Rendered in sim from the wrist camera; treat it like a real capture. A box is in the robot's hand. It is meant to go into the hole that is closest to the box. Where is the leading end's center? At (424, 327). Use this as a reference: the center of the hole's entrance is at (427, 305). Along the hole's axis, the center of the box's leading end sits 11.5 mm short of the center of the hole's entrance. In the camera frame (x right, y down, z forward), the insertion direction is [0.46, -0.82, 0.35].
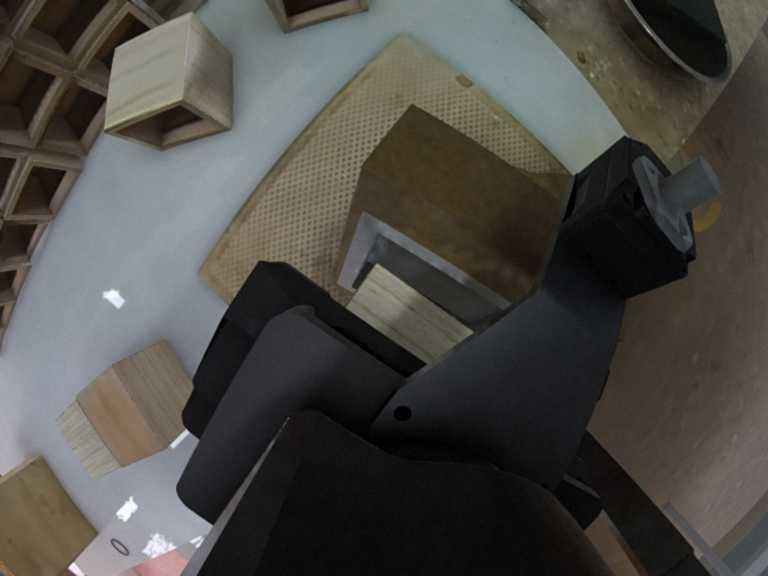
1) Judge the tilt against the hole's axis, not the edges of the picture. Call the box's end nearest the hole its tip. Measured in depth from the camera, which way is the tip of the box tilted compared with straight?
Toward the camera
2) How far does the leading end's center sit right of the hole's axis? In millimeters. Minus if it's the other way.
+3.6
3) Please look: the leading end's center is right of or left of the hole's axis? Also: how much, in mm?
3.6 mm right
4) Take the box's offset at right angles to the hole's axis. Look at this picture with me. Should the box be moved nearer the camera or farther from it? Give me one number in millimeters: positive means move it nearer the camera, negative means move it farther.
+4.1 mm
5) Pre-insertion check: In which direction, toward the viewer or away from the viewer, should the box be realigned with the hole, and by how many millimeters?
Toward the viewer, 4.1 mm
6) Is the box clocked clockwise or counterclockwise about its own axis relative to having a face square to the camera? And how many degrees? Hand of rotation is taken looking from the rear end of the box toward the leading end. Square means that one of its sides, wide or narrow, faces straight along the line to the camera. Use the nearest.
12 degrees clockwise
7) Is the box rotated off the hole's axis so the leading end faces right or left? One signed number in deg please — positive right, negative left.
+5
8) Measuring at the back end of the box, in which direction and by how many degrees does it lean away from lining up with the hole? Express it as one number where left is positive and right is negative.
+5°
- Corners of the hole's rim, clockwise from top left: (378, 232), (532, 329), (457, 349), (351, 286)
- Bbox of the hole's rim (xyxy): [351, 232, 532, 349]
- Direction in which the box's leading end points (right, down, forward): [0.54, -0.79, 0.30]
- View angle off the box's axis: 74 degrees
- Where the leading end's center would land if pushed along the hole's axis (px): (432, 310)
